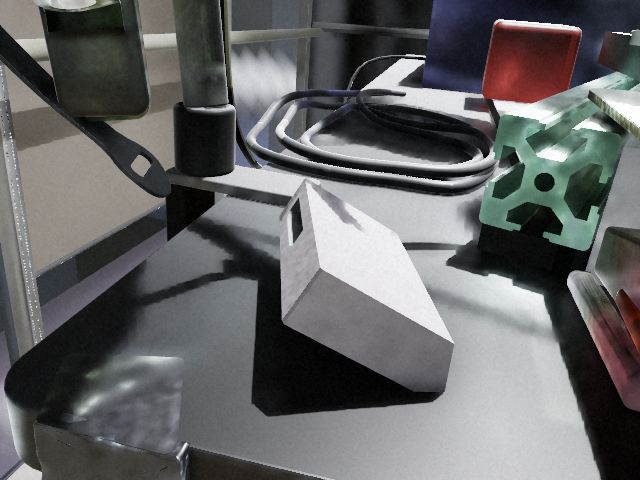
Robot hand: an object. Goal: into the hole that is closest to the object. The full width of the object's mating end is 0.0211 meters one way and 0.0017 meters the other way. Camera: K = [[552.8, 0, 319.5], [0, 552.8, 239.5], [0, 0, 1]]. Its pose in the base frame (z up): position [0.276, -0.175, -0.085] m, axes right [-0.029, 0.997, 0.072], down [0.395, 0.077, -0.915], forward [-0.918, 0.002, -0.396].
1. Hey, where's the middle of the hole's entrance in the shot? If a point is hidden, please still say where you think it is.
(294, 221)

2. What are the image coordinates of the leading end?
(169, 193)

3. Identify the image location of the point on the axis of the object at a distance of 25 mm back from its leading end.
(97, 127)

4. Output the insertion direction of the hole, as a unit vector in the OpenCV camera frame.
[0.83, 0.48, 0.28]

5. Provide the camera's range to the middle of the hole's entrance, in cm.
15.7 cm

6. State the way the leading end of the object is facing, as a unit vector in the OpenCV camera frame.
[0.65, 0.66, 0.37]

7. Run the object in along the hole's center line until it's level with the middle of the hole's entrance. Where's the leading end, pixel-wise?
(271, 250)

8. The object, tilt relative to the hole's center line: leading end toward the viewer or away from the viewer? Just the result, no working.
away

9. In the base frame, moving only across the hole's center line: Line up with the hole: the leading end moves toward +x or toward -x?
+x

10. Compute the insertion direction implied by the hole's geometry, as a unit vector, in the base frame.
[-0.09, 0.87, -0.49]

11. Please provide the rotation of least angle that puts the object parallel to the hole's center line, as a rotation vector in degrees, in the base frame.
[15, 1, -1]

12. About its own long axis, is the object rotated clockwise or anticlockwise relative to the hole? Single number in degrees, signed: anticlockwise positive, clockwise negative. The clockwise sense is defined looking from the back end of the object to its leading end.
-2

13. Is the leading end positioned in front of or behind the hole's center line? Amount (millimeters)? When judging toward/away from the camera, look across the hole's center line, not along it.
7.9 mm behind

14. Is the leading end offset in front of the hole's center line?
no

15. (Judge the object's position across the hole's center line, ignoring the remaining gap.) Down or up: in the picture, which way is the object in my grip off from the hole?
down

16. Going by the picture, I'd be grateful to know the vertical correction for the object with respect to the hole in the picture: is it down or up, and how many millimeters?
Up, 10.4 mm
